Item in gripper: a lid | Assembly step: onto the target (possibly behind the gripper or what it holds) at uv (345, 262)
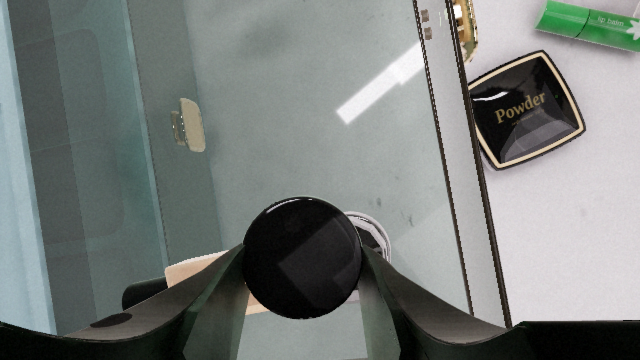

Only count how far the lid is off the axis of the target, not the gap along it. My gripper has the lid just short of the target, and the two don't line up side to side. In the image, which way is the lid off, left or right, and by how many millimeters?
Left, 15 mm
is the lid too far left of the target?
yes
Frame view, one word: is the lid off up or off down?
up
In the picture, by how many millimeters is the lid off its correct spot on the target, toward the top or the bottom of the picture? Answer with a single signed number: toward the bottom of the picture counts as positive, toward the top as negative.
-9 mm
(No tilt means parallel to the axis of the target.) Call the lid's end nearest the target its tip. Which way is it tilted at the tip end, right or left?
left
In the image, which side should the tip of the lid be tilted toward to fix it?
Right
